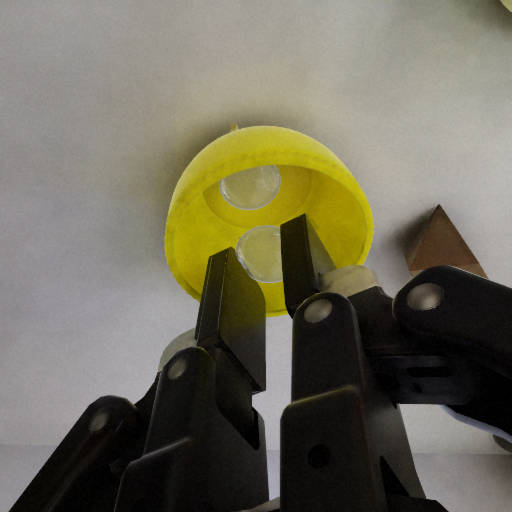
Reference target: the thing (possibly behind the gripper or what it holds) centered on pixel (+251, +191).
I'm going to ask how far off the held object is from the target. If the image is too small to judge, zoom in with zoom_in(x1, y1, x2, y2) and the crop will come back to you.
zoom_in(190, 140, 340, 290)
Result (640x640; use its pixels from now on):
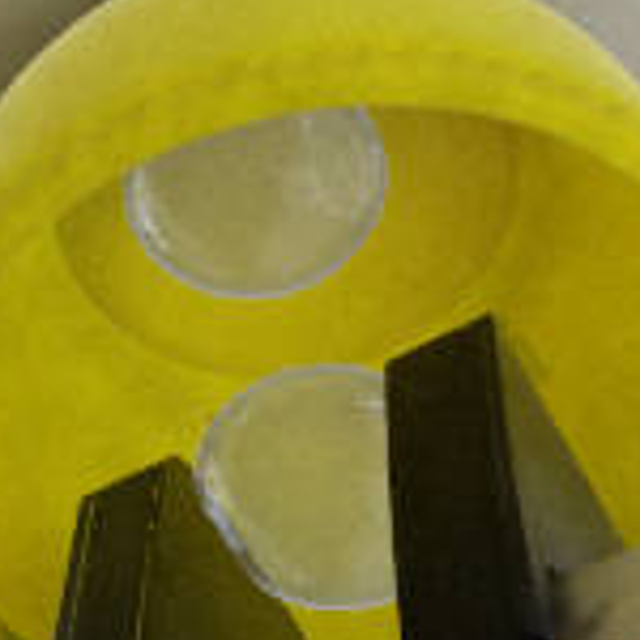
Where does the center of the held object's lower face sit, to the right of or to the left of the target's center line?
Right
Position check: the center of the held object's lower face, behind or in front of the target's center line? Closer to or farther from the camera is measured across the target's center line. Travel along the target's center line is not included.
Behind
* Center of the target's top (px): (262, 219)
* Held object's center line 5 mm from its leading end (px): (336, 513)
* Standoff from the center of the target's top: 19.0 mm
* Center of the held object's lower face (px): (331, 467)
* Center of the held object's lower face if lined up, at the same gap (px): (291, 378)
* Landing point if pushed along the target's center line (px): (299, 307)
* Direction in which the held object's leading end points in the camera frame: [-0.05, -0.63, 0.78]
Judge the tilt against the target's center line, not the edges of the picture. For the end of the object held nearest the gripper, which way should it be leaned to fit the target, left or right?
right
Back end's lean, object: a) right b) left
b
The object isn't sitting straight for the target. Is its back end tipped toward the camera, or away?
Toward
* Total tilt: 4.3°
